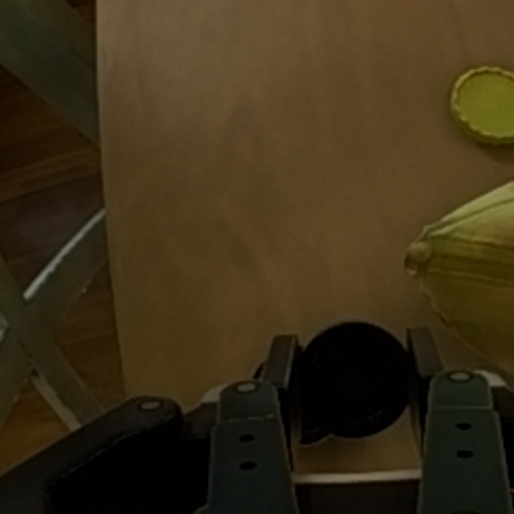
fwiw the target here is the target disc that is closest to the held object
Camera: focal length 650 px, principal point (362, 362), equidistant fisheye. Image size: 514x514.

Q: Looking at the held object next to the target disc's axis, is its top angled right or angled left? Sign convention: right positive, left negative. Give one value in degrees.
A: 1

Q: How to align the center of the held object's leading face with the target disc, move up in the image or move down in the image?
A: down

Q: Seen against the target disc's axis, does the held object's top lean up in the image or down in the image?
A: down

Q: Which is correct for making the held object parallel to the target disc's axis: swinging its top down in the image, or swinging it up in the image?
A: up
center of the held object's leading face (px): (353, 375)
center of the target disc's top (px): (298, 395)
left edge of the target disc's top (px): (248, 394)
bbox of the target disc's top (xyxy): [249, 345, 349, 445]
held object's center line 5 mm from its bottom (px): (354, 379)
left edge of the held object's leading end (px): (295, 375)
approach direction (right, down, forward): [-0.04, 0.16, 0.99]
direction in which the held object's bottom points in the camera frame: [-0.06, -0.19, 0.98]
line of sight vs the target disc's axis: 7 degrees

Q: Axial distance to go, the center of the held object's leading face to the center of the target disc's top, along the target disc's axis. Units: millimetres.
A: Can't tell exactly from nearly end-on: roughly 7 to 29 mm. A look from the side would help.
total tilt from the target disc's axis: 21 degrees
